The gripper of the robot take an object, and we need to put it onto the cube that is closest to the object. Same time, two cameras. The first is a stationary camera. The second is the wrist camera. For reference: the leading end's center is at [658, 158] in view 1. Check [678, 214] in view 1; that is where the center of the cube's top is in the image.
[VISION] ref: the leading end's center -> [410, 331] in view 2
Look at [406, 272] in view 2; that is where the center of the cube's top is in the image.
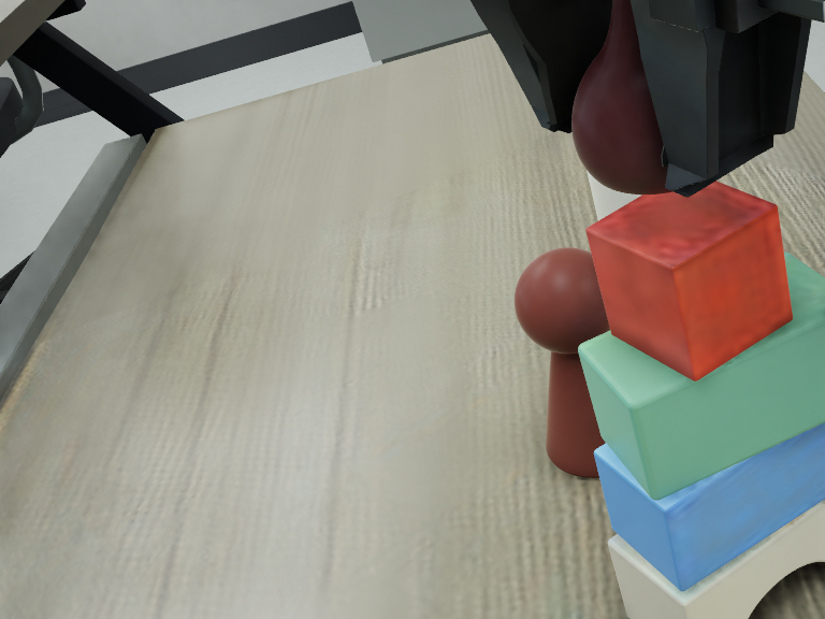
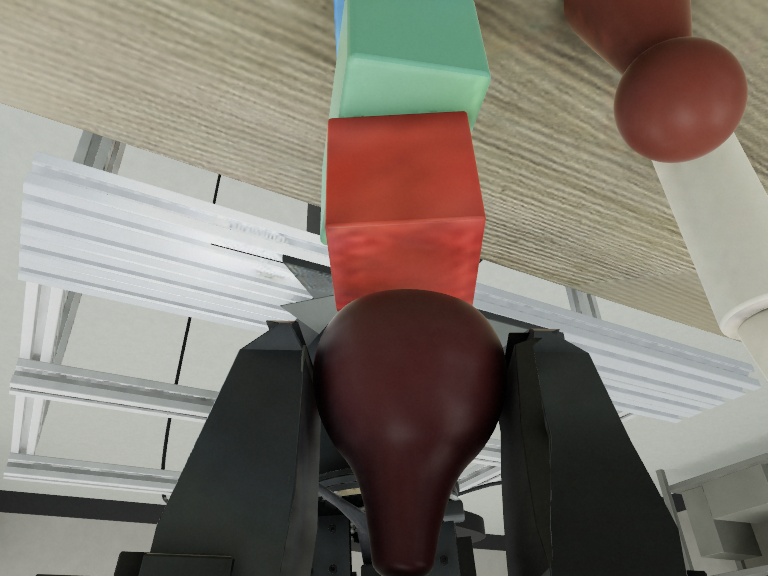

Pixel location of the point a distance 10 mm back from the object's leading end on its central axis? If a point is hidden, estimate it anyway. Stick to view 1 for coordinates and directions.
[653, 115]
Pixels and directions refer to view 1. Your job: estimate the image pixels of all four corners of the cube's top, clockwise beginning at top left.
[581, 225], [686, 167], [782, 202], [669, 268]
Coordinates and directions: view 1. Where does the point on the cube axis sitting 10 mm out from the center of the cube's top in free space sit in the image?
[670, 173]
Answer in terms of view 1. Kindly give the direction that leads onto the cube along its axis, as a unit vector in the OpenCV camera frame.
[0.28, 0.81, 0.51]
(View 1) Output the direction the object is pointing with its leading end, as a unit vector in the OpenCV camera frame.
[0.23, 0.78, 0.58]
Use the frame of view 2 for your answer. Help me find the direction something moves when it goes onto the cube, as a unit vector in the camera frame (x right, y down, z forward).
[-0.04, -0.83, 0.56]
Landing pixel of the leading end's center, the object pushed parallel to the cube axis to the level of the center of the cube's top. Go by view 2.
[406, 265]
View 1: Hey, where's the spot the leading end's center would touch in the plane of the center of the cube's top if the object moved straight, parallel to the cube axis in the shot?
[670, 219]
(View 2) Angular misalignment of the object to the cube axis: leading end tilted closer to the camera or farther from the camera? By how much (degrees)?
0°
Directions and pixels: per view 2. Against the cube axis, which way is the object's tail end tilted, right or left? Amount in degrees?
5° left
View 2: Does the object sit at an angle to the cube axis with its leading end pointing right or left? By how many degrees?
5° right
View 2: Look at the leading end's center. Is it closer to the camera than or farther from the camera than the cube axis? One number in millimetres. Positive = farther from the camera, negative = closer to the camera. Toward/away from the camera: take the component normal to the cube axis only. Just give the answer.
-2.2
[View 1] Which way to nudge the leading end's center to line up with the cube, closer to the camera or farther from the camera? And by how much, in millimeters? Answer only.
1.3 mm farther
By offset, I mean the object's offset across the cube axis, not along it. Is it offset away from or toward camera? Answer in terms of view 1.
Toward
